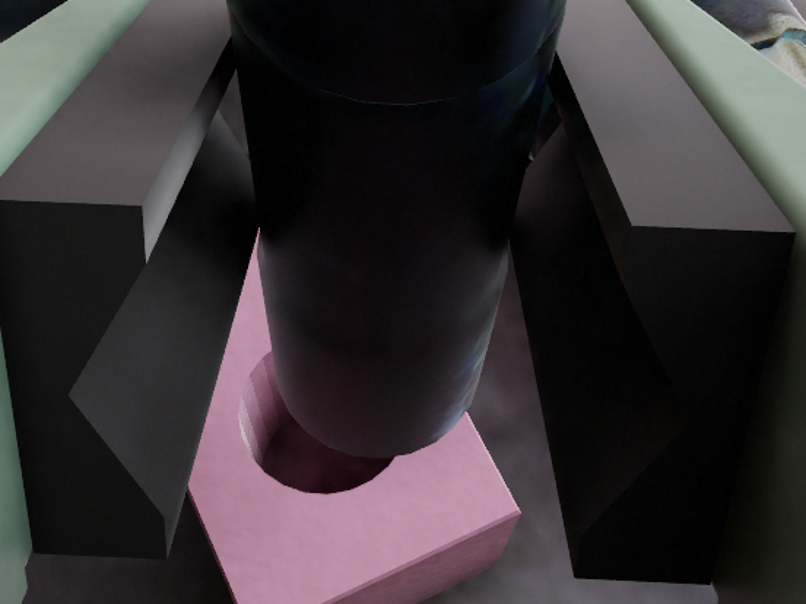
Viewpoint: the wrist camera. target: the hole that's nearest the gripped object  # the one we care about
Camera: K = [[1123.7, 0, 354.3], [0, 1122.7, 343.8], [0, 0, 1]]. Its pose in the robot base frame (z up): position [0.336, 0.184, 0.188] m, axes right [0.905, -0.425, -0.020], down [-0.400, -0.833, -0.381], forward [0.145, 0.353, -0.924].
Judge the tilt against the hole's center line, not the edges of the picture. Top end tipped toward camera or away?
away

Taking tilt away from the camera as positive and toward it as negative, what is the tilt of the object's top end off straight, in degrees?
+2°

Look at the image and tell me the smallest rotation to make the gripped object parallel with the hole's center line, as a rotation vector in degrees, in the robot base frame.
[1, -2, 0]

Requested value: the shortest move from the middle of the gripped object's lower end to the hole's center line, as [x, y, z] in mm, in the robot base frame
[-4.6, 7.9, 0.0]

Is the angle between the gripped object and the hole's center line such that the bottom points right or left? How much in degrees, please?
1° left

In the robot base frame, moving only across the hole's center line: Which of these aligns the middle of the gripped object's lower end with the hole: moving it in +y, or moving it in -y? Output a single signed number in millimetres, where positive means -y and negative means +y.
-7.9

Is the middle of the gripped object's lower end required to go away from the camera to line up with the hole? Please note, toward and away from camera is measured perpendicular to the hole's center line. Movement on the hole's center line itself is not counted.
Yes

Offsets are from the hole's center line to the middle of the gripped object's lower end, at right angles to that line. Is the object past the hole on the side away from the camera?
No

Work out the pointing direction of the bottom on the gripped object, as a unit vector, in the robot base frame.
[-0.04, -0.02, -1.00]

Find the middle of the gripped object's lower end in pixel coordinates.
[376, 366]

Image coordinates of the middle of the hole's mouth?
[324, 410]

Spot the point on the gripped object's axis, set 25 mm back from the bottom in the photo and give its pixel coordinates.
[382, 262]

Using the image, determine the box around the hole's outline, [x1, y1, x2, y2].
[238, 331, 410, 494]

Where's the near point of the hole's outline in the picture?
[329, 494]

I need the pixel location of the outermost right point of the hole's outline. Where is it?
[410, 403]

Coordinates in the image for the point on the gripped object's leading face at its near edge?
[385, 462]

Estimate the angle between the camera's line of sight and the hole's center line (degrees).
19

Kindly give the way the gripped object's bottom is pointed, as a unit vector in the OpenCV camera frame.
[0.00, 0.42, 0.91]

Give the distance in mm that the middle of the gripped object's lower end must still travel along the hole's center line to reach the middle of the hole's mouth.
30.7 mm

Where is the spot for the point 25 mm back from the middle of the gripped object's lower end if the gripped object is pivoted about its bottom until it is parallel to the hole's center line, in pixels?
[376, 270]

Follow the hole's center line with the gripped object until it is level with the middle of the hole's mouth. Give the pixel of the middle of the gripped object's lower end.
[377, 444]

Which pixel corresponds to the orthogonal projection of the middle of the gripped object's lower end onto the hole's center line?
[312, 325]
